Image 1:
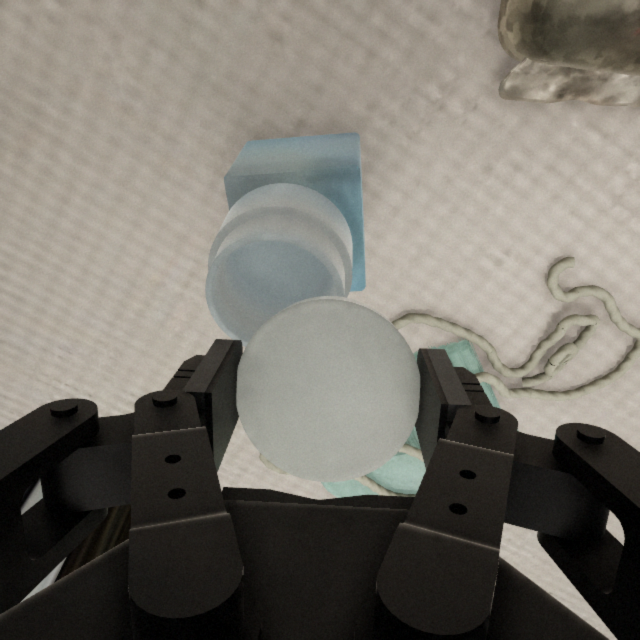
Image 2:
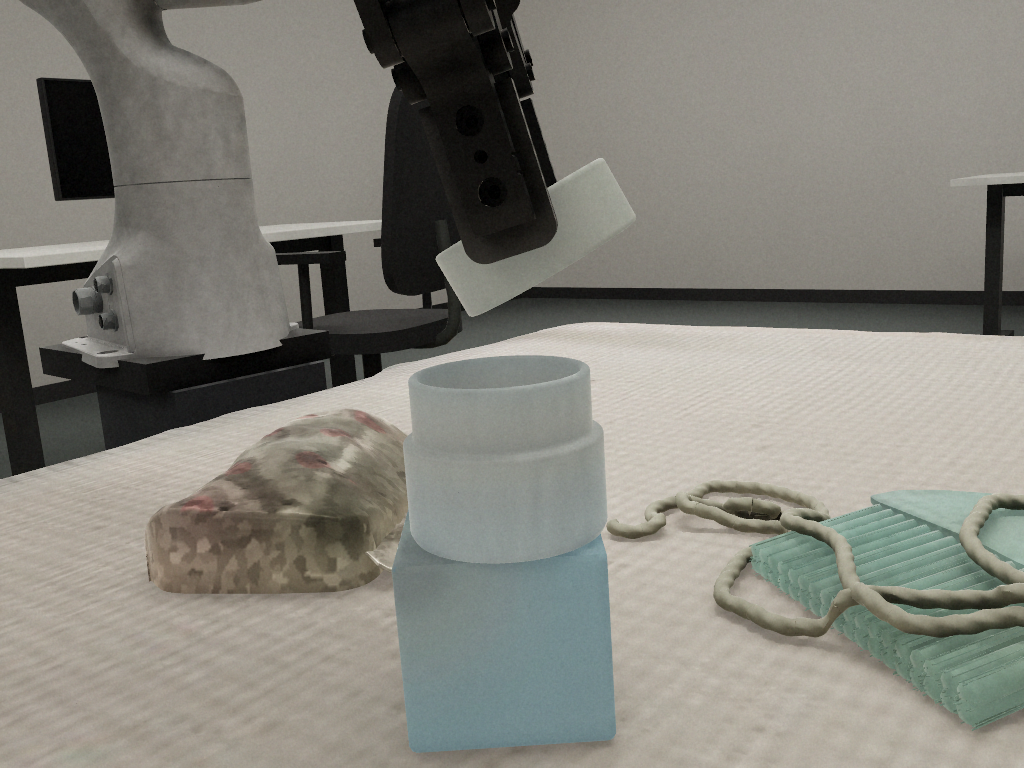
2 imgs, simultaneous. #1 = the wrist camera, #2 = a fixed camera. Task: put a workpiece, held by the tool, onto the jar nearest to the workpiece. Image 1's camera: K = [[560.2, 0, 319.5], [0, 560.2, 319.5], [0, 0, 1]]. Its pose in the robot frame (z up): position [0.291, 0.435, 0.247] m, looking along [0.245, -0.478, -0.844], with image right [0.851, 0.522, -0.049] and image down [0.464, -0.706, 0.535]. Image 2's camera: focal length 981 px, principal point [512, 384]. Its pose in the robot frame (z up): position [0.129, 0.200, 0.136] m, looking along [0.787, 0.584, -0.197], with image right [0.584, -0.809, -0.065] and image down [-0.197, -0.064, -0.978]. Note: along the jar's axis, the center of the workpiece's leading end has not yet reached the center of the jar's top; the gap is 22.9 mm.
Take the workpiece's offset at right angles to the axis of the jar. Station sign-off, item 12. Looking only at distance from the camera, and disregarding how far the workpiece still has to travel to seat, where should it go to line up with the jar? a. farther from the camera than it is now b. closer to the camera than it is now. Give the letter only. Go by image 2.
b
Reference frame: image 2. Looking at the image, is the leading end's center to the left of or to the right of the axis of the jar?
right
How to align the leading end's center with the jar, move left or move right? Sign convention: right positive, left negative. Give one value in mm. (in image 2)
-15.3
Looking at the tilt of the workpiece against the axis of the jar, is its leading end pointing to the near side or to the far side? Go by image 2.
near side
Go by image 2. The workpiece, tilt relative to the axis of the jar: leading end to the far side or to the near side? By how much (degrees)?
2° to the near side
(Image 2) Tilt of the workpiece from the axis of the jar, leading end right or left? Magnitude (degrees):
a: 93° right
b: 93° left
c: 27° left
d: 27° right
d
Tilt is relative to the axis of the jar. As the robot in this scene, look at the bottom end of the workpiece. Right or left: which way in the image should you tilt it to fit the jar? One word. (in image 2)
left
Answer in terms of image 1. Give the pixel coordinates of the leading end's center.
[329, 379]
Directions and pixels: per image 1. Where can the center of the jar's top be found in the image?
[274, 298]
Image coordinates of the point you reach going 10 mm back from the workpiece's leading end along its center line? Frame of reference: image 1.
[328, 386]
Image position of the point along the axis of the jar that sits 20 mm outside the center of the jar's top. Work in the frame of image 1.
[266, 333]
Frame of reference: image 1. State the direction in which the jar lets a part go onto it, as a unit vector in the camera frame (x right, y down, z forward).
[0.05, -0.53, 0.84]
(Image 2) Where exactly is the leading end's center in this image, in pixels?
[552, 268]
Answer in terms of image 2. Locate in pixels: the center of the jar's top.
[498, 370]
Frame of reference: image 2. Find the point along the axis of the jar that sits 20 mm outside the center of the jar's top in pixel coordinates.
[493, 290]
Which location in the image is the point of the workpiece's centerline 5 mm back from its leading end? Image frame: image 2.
[543, 251]
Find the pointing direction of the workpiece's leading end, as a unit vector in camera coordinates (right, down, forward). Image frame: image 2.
[0.51, 0.85, 0.14]
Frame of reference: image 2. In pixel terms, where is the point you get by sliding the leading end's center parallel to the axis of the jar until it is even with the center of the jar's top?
[557, 354]
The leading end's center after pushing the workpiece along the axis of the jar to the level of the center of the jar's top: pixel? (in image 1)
[331, 336]
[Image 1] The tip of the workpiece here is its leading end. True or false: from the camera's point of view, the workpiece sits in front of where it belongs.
False
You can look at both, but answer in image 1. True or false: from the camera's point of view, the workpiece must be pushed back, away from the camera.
False
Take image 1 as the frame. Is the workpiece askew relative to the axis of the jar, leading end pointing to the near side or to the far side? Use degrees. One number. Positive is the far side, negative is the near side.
+27
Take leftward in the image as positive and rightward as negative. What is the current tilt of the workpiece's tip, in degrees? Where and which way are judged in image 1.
-4°
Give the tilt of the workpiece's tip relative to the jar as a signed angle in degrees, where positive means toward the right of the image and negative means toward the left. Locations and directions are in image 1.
+4°
